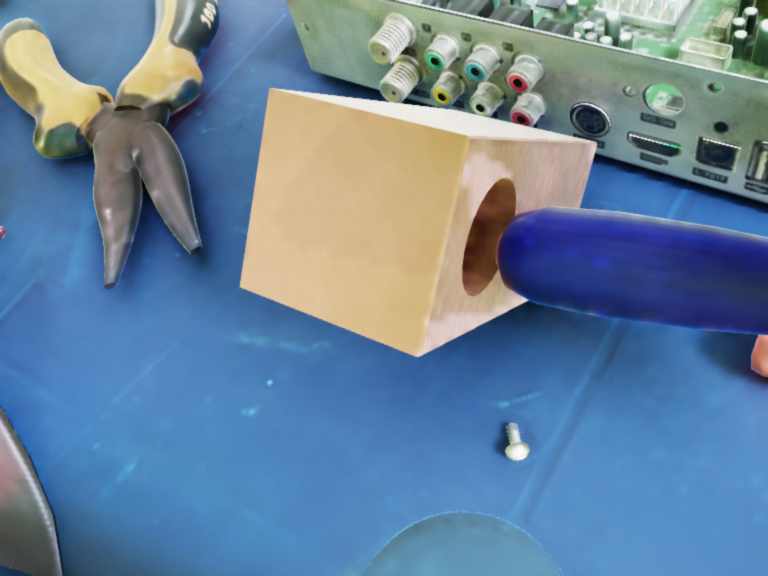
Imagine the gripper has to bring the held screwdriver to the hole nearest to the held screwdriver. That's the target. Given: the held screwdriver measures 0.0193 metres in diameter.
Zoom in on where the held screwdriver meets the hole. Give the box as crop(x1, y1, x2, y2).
crop(378, 60, 768, 450)
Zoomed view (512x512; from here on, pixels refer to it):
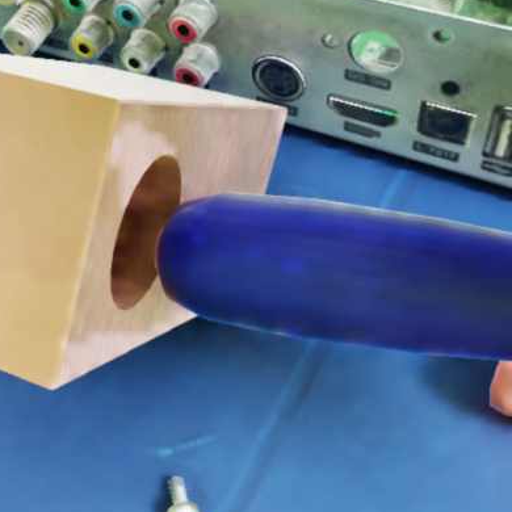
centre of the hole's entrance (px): (147, 233)
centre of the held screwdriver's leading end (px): (164, 248)
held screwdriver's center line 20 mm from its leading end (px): (297, 267)
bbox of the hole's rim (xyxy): [110, 154, 181, 310]
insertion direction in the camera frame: [-0.85, -0.30, 0.43]
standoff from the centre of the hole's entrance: 2.4 mm
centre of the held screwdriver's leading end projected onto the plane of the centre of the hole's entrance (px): (149, 244)
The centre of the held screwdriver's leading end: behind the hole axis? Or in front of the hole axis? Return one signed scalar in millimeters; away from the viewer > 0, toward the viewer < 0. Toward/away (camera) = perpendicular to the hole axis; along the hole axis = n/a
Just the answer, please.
2.5
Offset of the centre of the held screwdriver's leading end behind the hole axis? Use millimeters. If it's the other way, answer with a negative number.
2.5
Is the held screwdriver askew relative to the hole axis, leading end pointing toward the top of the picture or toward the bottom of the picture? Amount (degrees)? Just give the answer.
8° down
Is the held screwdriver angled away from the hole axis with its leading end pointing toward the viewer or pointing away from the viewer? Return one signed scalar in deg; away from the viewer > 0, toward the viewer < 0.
4
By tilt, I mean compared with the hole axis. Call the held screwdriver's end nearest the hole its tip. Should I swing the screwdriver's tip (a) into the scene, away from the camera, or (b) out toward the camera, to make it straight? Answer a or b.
b
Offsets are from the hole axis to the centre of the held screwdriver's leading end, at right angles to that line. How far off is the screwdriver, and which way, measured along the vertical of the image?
1.4 mm toward the bottom
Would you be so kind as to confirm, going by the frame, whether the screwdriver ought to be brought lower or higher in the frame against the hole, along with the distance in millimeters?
Higher, 1.4 mm
